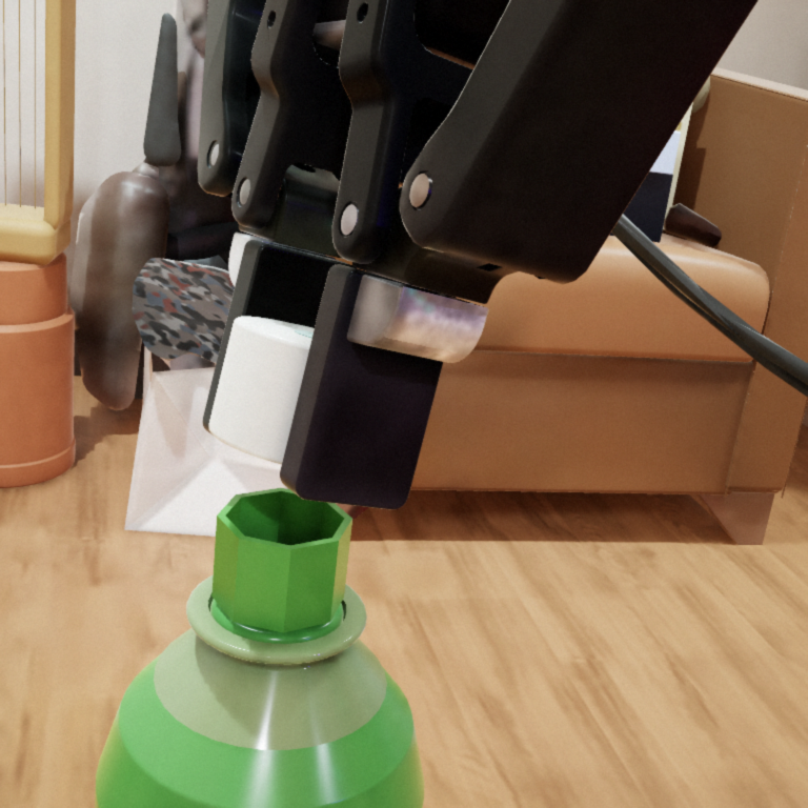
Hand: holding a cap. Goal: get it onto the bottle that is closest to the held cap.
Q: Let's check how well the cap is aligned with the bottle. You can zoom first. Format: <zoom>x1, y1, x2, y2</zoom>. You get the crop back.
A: <zoom>170, 350, 430, 610</zoom>
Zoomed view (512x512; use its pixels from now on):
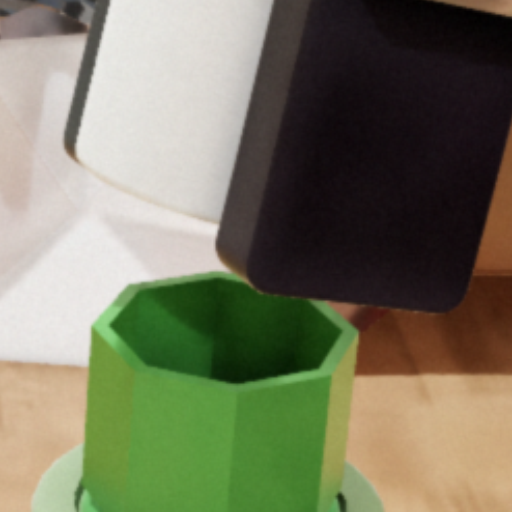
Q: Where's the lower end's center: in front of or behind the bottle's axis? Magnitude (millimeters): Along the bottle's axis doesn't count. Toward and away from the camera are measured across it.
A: 1 mm in front
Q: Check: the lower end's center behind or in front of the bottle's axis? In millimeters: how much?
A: 1 mm in front
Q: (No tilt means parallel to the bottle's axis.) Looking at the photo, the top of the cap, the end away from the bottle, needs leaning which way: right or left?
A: left
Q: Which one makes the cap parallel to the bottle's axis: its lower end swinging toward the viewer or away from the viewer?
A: away
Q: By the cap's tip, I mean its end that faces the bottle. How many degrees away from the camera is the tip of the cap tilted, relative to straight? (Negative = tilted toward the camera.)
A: -11°
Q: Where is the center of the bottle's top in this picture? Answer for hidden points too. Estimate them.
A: [226, 328]
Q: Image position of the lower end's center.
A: [236, 194]
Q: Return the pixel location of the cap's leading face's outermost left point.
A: [73, 154]
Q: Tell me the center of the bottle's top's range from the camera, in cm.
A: 20.4 cm
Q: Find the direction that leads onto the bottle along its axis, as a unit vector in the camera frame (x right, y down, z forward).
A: [-0.11, 0.93, 0.35]
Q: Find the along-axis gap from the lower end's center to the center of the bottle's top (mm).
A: 14
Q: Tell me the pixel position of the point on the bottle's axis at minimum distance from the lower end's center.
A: [238, 191]
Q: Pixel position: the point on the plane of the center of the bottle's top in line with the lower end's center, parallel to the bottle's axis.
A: [225, 330]
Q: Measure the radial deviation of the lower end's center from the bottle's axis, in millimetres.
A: 1
